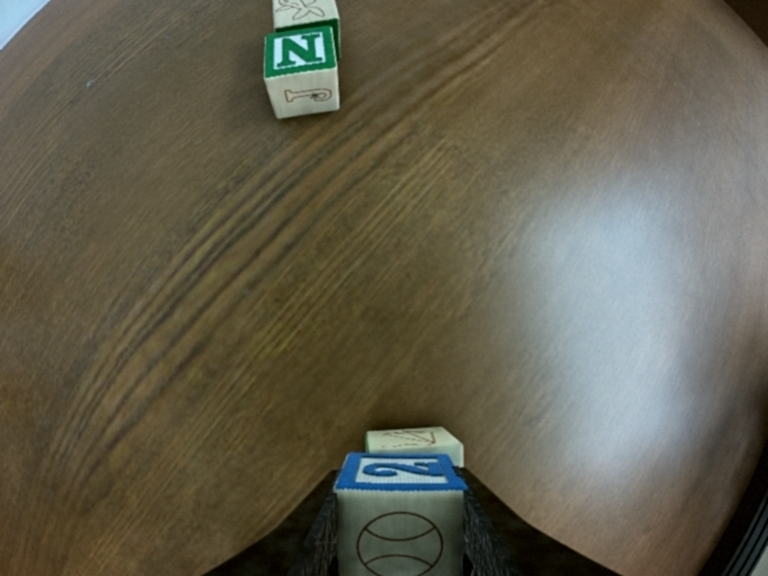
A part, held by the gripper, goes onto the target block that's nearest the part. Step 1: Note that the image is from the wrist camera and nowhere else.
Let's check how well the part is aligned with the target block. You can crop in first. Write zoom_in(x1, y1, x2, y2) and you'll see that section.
zoom_in(250, 306, 520, 576)
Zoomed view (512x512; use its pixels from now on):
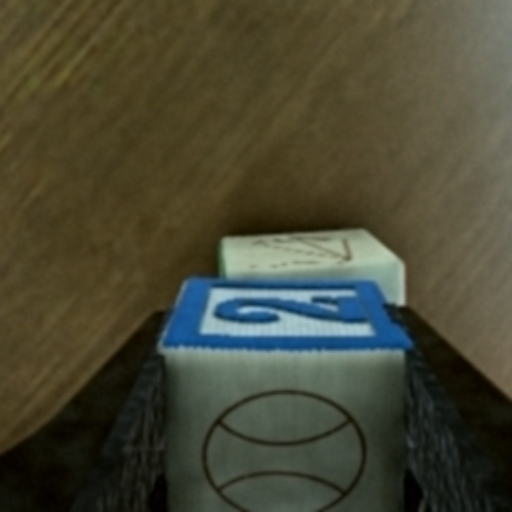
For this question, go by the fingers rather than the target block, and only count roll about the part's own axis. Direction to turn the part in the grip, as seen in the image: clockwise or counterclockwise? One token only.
counterclockwise
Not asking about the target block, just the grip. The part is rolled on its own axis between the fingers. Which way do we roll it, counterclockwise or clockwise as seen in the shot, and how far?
Counterclockwise, 2°
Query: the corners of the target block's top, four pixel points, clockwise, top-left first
[221, 275], [407, 261], [406, 421], [229, 438]
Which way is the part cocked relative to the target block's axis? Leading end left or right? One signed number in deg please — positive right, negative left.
5
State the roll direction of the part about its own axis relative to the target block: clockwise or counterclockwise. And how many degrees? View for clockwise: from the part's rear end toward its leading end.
Clockwise, 3°
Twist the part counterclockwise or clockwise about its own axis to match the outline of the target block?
Counterclockwise
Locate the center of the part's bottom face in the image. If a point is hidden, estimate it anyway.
[279, 365]
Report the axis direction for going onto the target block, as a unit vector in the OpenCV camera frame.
[-0.07, 0.18, 0.98]
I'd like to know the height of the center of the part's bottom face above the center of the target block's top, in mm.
3 mm
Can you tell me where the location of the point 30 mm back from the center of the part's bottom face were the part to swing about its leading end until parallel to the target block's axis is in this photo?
[305, 454]
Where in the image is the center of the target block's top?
[318, 354]
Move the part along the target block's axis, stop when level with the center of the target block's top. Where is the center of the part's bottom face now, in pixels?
[277, 359]
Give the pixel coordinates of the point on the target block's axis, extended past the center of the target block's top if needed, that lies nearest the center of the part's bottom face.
[321, 360]
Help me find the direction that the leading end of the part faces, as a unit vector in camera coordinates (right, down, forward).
[0.02, 0.17, 0.99]
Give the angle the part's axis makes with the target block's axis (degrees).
5°
